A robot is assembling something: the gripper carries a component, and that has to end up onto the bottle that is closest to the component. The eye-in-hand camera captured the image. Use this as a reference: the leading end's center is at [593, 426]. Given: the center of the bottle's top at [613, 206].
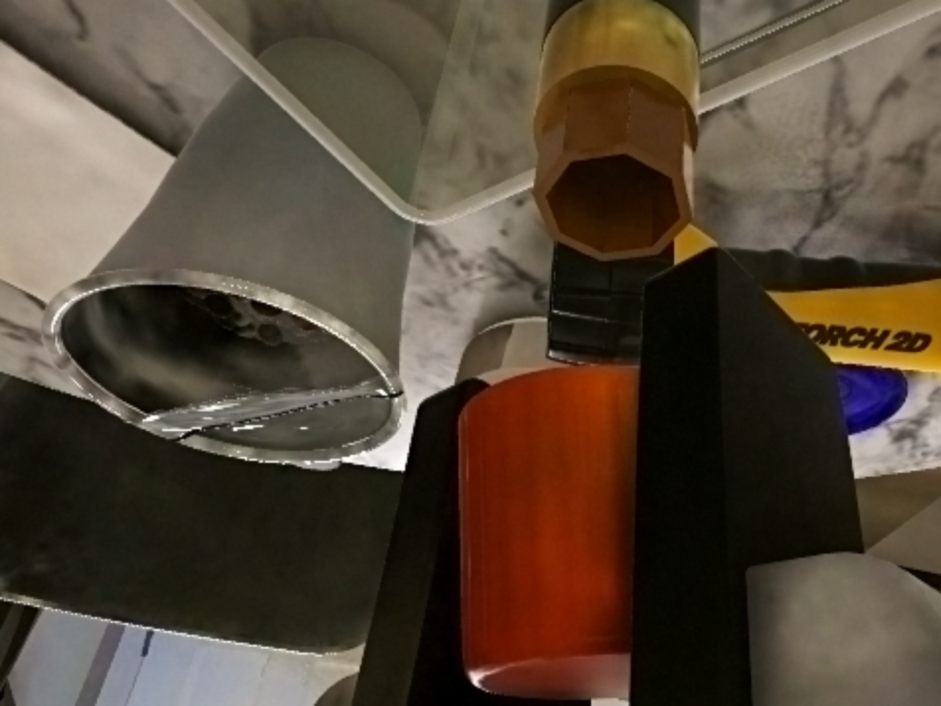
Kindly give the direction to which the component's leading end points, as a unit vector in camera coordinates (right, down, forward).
[-0.03, -0.89, 0.46]

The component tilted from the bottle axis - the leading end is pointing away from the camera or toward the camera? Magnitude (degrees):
toward, 6 deg

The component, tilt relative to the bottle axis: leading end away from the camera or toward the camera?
toward

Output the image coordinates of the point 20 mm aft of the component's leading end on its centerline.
[596, 661]

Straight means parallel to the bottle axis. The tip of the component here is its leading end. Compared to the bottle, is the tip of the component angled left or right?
Left.

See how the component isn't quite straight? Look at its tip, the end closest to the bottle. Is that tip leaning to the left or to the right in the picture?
Left

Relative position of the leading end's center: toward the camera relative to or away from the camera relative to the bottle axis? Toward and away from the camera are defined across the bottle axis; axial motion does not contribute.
toward

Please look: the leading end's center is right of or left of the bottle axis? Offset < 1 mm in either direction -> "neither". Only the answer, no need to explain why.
neither

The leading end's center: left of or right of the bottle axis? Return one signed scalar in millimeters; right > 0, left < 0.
-0.4

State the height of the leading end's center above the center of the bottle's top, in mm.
33.6 mm

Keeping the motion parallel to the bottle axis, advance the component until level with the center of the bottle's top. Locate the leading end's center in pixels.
[613, 167]
